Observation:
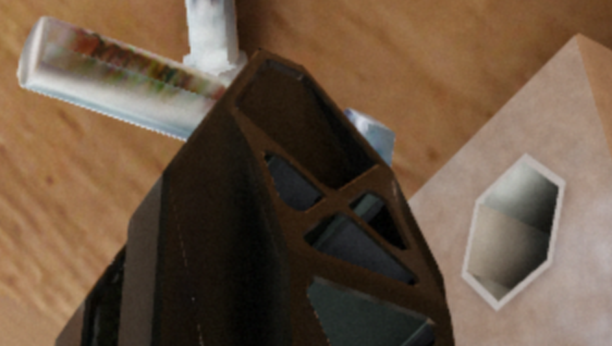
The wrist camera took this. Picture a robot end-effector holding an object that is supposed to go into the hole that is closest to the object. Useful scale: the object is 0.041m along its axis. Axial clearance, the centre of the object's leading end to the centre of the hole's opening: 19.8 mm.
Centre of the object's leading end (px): (367, 165)
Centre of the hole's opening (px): (511, 230)
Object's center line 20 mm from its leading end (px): (214, 112)
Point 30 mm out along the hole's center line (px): (297, 135)
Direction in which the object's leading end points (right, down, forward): [0.83, 0.29, 0.48]
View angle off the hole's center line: 56°
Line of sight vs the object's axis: 58°
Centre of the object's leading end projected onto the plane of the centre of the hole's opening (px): (503, 226)
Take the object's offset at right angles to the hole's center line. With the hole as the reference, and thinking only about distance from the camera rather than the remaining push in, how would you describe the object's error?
Further from the camera than the target
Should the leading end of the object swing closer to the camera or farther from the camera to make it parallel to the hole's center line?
Closer
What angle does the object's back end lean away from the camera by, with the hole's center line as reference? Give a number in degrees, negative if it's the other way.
-5
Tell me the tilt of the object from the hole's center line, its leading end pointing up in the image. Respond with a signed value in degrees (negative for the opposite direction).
4
